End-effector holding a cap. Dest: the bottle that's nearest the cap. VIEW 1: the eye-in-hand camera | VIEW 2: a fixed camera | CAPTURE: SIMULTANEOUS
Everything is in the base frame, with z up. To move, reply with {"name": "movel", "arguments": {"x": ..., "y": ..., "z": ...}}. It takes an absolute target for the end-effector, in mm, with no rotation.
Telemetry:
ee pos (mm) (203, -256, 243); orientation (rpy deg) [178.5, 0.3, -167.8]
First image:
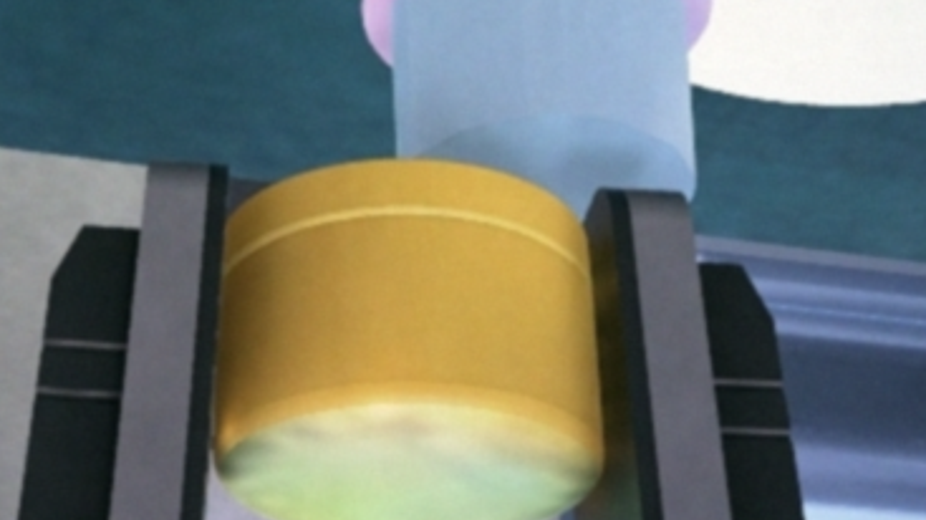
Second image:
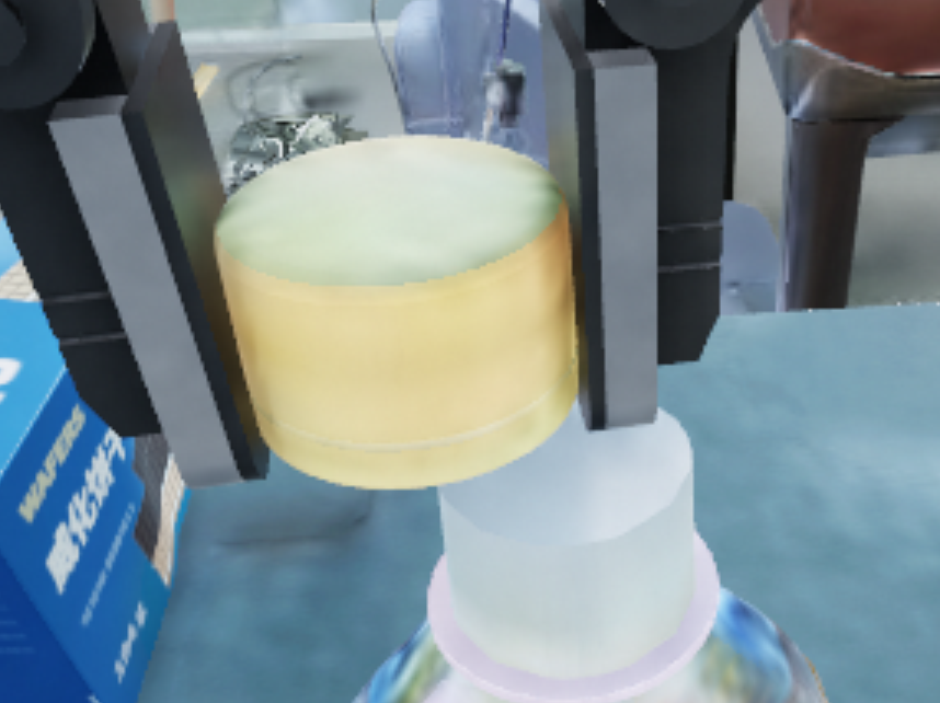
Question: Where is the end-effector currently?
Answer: (203, -256, 243)
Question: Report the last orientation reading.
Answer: [178.5, 0.3, -167.8]
